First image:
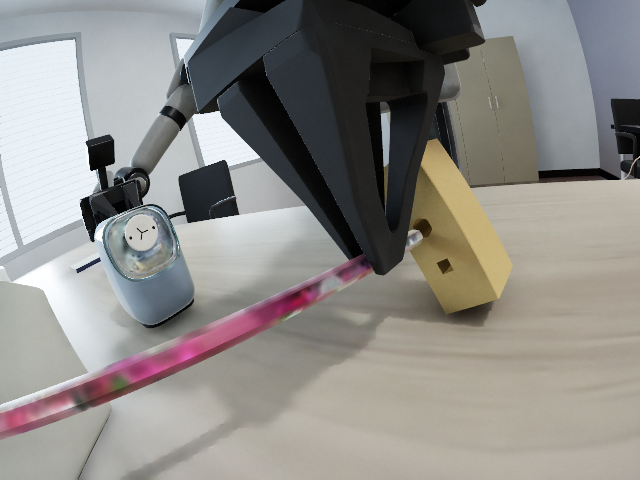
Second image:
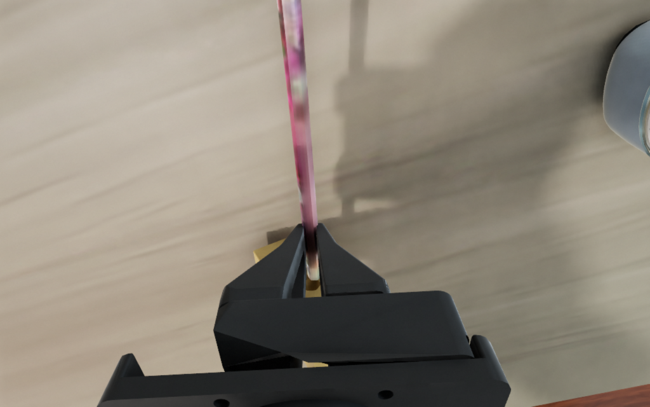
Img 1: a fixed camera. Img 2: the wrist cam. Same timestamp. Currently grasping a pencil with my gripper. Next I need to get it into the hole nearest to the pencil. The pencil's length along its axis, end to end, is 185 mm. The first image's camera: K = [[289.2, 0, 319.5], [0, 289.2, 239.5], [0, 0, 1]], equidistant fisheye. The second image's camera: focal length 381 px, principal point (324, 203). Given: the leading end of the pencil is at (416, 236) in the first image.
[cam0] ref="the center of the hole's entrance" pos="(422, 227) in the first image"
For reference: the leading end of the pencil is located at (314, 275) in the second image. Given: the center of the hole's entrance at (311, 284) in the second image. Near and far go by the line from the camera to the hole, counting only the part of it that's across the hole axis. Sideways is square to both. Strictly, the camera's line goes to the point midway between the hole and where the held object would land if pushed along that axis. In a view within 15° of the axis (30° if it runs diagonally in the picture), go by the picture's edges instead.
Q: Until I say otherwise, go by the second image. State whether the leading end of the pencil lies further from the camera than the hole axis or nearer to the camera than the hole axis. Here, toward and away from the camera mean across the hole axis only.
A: Further
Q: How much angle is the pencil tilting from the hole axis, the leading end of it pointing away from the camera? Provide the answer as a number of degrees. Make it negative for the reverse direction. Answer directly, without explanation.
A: 7
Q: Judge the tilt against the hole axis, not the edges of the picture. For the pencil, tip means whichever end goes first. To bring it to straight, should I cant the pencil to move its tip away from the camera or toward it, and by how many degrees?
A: Tip toward the camera, 7°
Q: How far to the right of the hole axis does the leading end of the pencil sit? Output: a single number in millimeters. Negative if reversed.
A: 2.2
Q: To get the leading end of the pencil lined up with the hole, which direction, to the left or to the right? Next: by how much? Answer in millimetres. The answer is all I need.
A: Left, 2.2 mm
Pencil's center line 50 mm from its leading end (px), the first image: (342, 276)
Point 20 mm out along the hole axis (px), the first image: (400, 245)
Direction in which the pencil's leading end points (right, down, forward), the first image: [0.73, -0.27, 0.63]
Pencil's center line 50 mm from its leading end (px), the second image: (308, 207)
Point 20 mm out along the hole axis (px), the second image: (308, 256)
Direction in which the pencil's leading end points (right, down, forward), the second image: [0.04, 0.76, 0.65]
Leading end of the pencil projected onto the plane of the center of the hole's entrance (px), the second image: (315, 279)
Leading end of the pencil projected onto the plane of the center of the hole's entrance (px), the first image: (419, 234)
